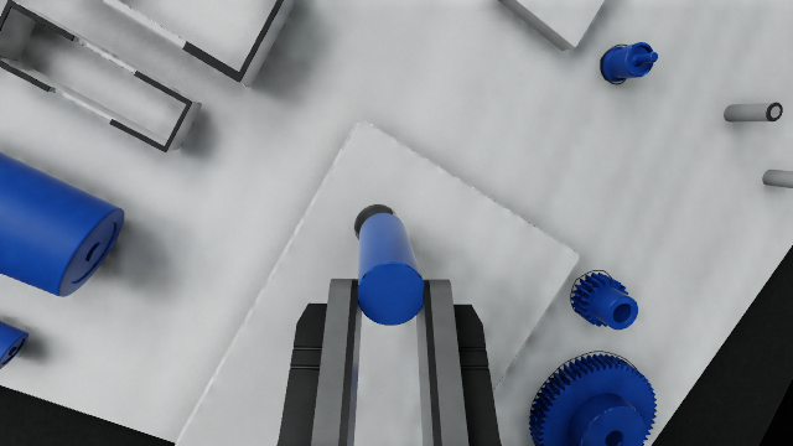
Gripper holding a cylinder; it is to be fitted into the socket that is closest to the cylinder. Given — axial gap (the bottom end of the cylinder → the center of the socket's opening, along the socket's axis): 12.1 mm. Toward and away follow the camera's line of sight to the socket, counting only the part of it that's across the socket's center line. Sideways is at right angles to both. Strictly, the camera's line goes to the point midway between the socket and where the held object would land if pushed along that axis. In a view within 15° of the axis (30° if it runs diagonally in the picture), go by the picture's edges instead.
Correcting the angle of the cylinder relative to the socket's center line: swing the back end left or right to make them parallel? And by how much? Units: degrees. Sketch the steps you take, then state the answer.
Leading end at (383, 235)
30 mm back along its center line: (387, 265)
If it were straight, that would be at (399, 262)
The difference has a component of 12.3 px left
At about 3.65 px/mm, that's 12.3 / 3.65 = 3.4 mm
Its back end leans asin(3.4 / 30) = 7° that way, so its leading end points right
Answer: right, 7 degrees

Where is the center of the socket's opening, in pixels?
(377, 227)

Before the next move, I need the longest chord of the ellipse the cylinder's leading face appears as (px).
47 px

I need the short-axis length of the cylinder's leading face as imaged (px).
44 px

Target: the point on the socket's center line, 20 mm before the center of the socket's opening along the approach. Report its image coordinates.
(386, 241)

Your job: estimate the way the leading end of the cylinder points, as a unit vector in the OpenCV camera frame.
[-0.07, -0.25, 0.96]

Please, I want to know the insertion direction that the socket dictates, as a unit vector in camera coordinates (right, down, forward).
[-0.18, -0.22, 0.96]

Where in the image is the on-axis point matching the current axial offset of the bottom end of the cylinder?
(382, 235)

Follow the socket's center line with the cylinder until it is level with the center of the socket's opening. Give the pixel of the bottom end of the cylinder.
(378, 226)
